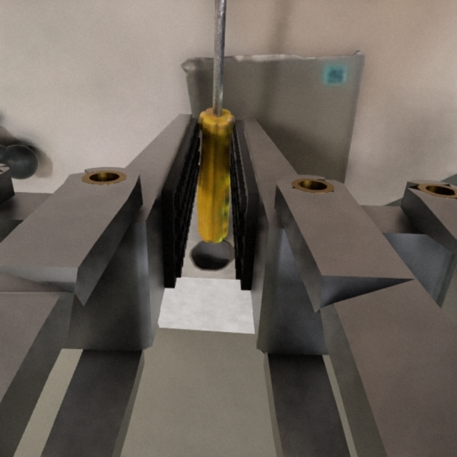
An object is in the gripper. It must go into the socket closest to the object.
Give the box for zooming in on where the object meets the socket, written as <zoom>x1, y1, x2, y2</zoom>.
<zoom>130, 140, 310, 320</zoom>
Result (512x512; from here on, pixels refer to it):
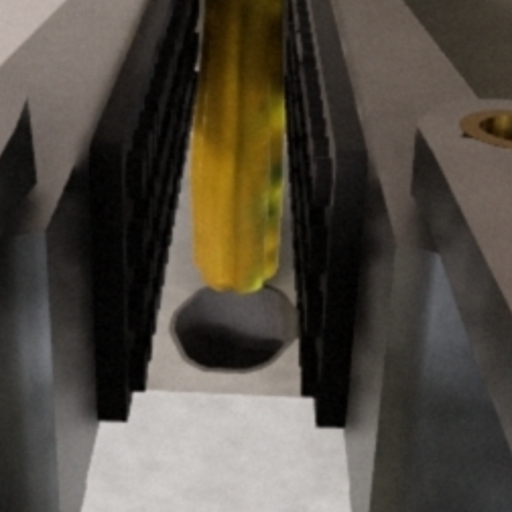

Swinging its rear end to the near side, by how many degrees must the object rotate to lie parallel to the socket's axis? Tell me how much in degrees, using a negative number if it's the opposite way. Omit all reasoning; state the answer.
-4

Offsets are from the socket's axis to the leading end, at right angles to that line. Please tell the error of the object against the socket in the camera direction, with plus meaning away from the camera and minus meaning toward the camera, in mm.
+8.6 mm

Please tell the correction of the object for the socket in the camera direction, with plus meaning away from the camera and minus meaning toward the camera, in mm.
-8.6 mm

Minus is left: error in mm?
1.2 mm

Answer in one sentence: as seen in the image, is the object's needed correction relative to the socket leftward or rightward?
Its needed correction is leftward.

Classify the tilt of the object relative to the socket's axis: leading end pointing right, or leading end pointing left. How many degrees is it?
left, 6°

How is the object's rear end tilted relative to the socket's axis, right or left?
right

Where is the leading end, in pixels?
[235, 270]

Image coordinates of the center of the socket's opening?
[234, 323]

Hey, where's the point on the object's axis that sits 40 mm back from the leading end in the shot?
[242, 55]

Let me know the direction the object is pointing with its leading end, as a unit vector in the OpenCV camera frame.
[-0.05, 0.69, 0.72]

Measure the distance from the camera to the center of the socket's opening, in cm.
16.1 cm

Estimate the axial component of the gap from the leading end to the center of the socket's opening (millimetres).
2.5 mm

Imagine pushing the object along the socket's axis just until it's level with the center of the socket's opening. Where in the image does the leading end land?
[237, 282]

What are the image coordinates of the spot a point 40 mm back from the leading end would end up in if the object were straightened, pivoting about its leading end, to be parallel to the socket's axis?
[205, 44]

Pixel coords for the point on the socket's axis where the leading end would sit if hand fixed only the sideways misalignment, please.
[233, 311]

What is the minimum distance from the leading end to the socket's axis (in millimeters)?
8.7 mm

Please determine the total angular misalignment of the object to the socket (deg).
8°
